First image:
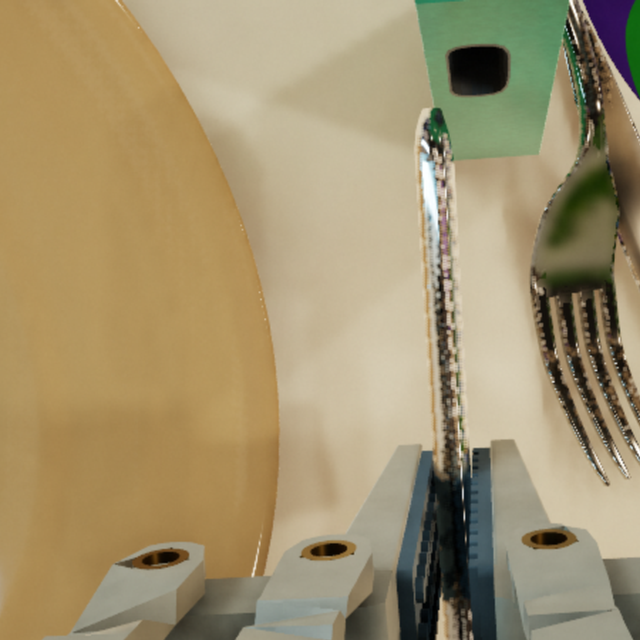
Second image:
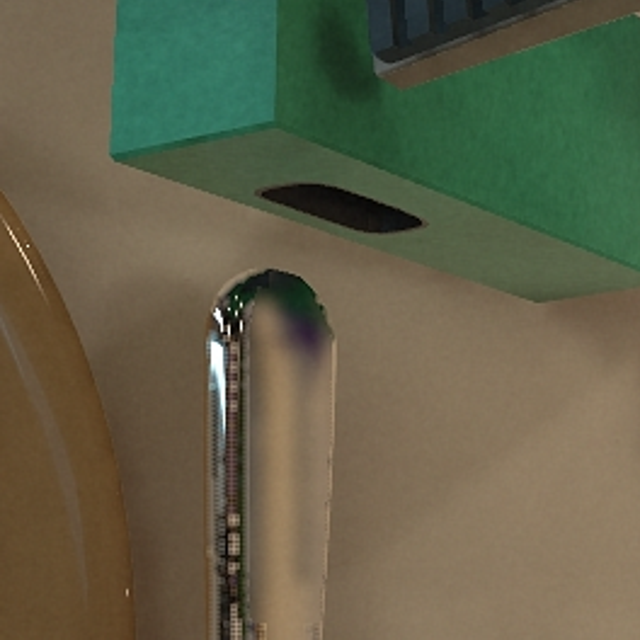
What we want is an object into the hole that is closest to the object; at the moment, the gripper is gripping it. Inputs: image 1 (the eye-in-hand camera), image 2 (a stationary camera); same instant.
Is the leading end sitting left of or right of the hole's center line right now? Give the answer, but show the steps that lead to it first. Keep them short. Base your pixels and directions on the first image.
Leading end at (433, 114), hole at (479, 72)
Gap along the axis ≈ 7.0 mm
Pushed straight in, it lands at (430, 70)
Its miss has a component of 48.6 px left
Scale that way ≈ 6.26 px/mm
Offset = 48.6 / 6.26 = 7.8 mm
Final answer: left

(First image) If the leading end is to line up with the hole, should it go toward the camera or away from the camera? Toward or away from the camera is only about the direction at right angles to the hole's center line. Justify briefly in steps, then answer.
The first image: leading end at (433, 114), hole at (479, 72)
The second image: leading end at (275, 273), hole at (346, 209)
Let g be the gap along the axis, d the offset away from the first image's camera, and s the offset to the right in the first image
s ≈ -7.8 mm
In the first image it looks 5.7 mm out along the axis: 0.95 g + 0.32 d + 0.01 s = 5.7
In the second image it looks -7.8 mm across the axis (right is positive): 0.59 d + 0.81 s = -7.8
Solving: g = 6.9 mm, d = -2.5 mm
Final answer: away

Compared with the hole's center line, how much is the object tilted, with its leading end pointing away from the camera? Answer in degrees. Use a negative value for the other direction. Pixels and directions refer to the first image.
-1

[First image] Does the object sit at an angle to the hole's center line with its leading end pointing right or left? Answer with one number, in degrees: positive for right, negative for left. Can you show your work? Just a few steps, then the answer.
Leading end at (433, 114)
50 mm back along its center line: (448, 429)
If it were straight, that would be at (453, 429)
The difference has a component of 5.1 px left
At about 6.3 px/mm, that's 5.1 / 6.3 = 0.8 mm
Its back end leans asin(0.8 / 50) = 1° that way, so its leading end points right
Final answer: 1
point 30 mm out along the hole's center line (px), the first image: (491, 258)
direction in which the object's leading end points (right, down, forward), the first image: [-0.05, -1.00, -0.01]
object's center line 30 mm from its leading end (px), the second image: (267, 542)
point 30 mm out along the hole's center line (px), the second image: (343, 473)
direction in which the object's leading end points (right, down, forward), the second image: [-0.04, -0.96, 0.27]
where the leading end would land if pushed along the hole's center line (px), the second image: (277, 214)
